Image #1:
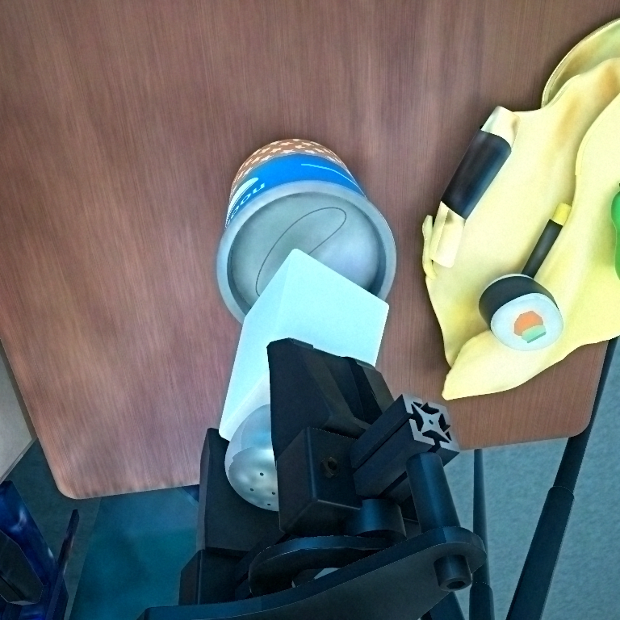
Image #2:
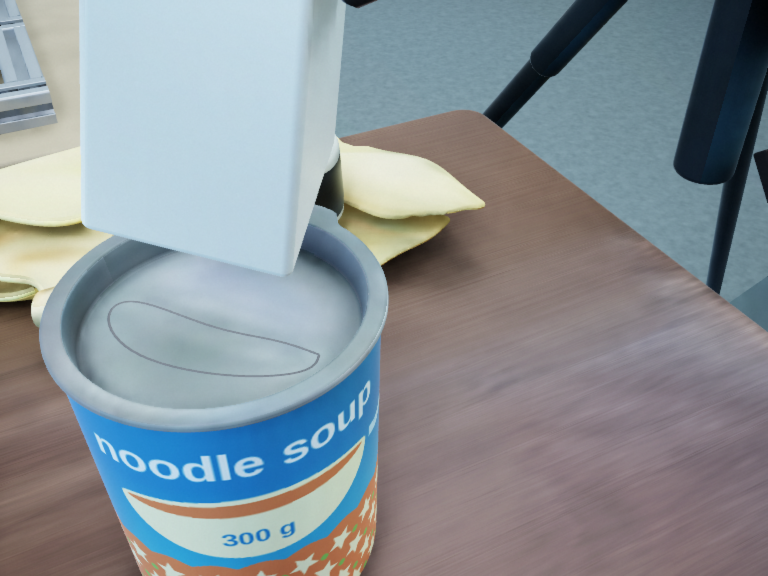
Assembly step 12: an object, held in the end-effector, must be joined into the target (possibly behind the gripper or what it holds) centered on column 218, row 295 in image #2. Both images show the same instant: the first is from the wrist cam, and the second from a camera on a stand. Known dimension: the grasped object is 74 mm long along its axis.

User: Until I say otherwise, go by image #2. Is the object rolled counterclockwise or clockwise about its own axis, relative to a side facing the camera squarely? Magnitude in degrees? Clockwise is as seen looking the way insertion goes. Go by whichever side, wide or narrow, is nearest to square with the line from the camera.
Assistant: clockwise, 14.9°

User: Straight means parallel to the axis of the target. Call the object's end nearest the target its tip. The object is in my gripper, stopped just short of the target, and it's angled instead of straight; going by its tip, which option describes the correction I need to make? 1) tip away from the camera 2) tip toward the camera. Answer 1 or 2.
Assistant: 2

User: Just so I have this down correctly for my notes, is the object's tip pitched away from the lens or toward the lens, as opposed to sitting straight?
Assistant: Away

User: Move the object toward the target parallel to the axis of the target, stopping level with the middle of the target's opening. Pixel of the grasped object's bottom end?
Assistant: (235, 291)

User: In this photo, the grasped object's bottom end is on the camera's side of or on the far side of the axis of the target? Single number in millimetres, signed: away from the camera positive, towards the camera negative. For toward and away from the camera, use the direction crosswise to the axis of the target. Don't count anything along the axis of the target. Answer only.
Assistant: 0

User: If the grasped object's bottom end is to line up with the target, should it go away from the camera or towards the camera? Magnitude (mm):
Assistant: 0 mm

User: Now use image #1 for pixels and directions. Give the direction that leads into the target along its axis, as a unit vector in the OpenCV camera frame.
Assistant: [-0.11, -0.48, 0.87]

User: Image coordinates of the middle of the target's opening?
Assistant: (307, 270)

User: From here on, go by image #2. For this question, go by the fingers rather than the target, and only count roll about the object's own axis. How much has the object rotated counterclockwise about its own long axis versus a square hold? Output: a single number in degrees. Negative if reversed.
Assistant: -1.8

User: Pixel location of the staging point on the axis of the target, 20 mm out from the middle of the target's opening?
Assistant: (202, 209)

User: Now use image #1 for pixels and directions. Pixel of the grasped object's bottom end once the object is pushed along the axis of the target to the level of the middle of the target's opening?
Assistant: (307, 278)

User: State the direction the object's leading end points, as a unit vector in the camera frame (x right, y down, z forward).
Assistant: [0.14, -0.56, 0.81]

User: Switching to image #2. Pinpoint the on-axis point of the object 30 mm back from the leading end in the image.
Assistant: (224, 35)

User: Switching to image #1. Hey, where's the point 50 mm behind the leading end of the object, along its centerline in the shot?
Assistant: (289, 418)

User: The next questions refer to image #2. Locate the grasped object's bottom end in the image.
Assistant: (218, 182)

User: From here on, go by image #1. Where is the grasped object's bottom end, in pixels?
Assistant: (315, 311)

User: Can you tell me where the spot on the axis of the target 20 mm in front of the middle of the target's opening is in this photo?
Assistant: (314, 295)
